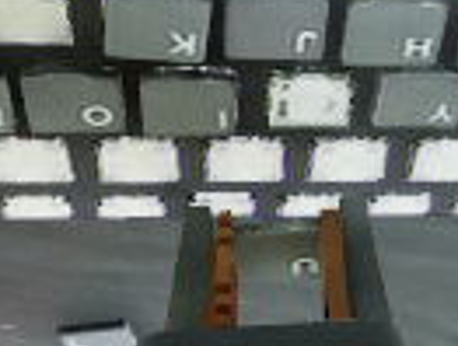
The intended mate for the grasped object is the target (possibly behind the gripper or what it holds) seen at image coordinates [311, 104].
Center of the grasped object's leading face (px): (277, 246)
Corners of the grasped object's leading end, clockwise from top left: (226, 223), (326, 218), (325, 268), (231, 273)
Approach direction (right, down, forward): [-0.09, -0.79, 0.60]
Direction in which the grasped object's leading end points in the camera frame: [-0.09, -0.80, 0.60]
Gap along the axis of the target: 25 mm
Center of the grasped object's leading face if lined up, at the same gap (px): (319, 228)
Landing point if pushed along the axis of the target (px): (273, 122)

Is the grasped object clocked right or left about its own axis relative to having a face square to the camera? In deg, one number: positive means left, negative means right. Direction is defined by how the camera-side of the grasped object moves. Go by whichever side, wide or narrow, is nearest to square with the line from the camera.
0.2

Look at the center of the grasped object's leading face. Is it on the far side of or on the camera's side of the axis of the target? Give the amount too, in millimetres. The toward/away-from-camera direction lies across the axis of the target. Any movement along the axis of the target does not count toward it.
5 mm to the far side

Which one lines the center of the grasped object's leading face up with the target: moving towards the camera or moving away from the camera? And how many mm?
5 mm towards

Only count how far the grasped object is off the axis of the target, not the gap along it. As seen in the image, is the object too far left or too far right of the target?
Too far left

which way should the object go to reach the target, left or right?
right

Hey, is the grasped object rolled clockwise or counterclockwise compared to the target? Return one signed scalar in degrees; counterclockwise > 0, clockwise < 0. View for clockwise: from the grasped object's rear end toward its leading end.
3.7

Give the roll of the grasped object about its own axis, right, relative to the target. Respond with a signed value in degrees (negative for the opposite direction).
-3.7
